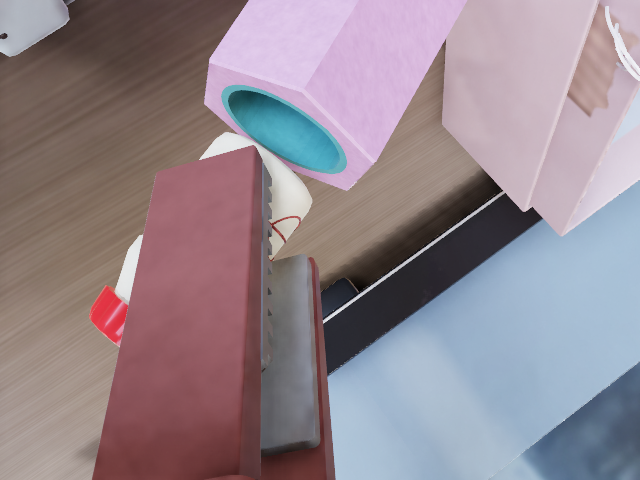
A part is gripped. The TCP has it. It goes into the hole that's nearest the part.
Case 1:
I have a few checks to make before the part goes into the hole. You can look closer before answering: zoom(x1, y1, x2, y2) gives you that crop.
zoom(170, 20, 390, 240)
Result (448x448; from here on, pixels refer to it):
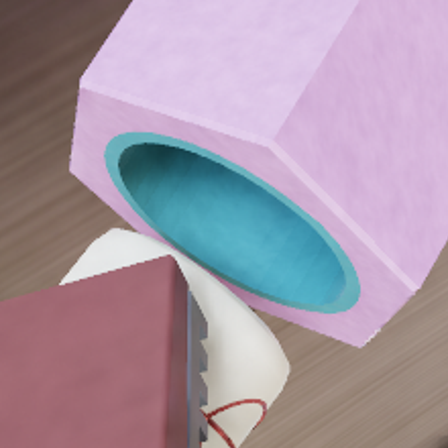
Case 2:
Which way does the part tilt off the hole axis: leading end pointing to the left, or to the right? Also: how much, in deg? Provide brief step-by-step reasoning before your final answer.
Leading end at (205, 294)
10 mm back along its center line: (143, 374)
If it were straight, that would be at (153, 379)
The difference has a component of 11.5 px to the left
At about 10.44 px/mm, that's 11.5 / 10.44 = 1.1 mm
Its tail end leans asin(1.1 / 10) = 6° that way, so its leading end points to the right
Answer: Right, 6 degrees
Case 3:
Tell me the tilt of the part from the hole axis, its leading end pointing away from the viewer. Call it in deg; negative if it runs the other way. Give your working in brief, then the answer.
If it were straight, the part would be seen about 72° from end-on
It's seen about 79° from end-on
Its tail end leans 79 - 72 = 7° away from the viewer, so its leading end points toward the viewer
Answer: -7
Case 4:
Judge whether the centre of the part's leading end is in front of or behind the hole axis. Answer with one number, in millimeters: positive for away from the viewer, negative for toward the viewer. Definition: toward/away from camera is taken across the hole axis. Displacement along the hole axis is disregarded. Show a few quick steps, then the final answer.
Leading end at (205, 294), hole at (231, 227)
Gap along the axis ≈ 4.9 mm
Pushed straight in, it lands at (230, 254)
Its miss has a component of 23.3 px away from the viewer
Scale that way ≈ 3.68 px/mm
Offset = 23.3 / 3.68 = 6.3 mm
Answer: +6.3
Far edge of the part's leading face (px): (195, 312)
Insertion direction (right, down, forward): [0.48, -0.84, 0.26]
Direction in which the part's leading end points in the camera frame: [0.60, -0.79, 0.15]
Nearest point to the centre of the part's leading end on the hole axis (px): (205, 269)
